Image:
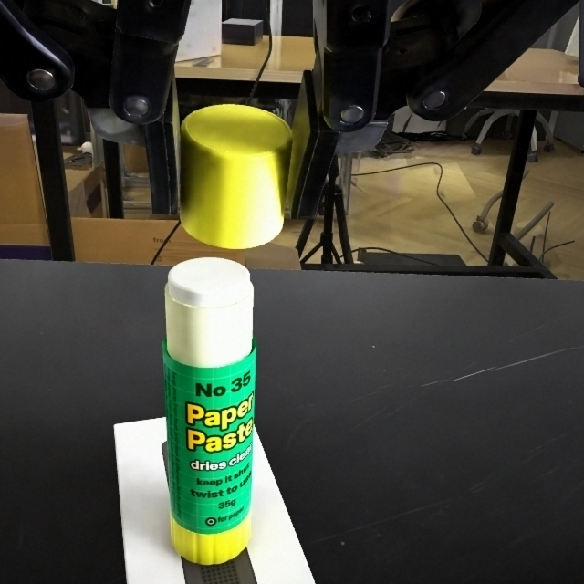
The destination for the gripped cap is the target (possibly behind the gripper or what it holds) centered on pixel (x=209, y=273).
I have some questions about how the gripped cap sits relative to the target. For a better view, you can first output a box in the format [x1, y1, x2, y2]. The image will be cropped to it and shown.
[40, 80, 330, 370]
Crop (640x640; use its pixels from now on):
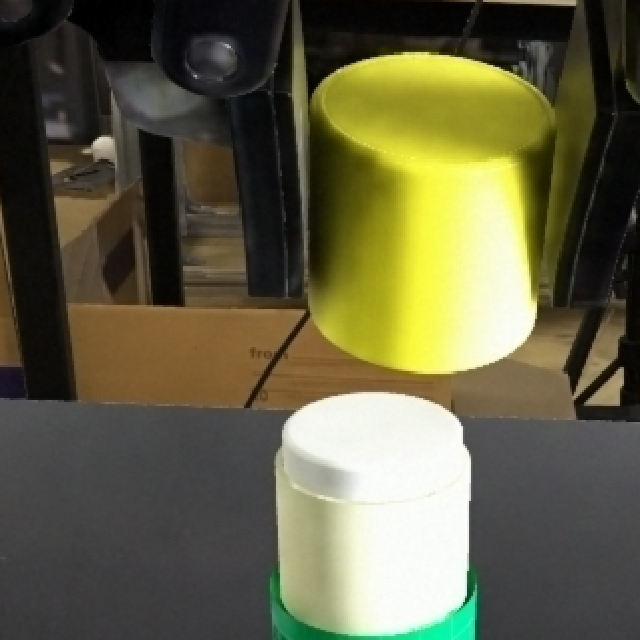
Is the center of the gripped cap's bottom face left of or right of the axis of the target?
Right
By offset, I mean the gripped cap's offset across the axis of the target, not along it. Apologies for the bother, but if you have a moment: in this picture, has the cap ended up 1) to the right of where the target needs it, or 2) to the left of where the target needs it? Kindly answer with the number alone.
1
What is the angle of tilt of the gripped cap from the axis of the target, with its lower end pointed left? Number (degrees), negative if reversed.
+2
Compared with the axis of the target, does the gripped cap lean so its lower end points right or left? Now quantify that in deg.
2 degrees left
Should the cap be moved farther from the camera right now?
No
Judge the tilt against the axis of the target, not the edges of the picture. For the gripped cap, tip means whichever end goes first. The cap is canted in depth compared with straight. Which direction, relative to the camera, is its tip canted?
Away from the camera
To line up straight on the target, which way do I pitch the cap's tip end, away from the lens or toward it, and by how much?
Toward the lens, 14°
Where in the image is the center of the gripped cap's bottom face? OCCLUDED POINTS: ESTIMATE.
(423, 304)
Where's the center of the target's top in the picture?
(373, 426)
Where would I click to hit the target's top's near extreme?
(371, 467)
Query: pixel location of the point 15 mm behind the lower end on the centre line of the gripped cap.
(429, 206)
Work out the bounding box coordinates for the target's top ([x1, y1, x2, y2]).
[281, 389, 463, 467]
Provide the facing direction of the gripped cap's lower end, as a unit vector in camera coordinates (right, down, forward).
[-0.11, 0.75, 0.65]
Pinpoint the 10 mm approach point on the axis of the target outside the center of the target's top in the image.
(372, 358)
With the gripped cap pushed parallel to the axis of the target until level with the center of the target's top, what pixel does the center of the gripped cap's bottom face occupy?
(422, 421)
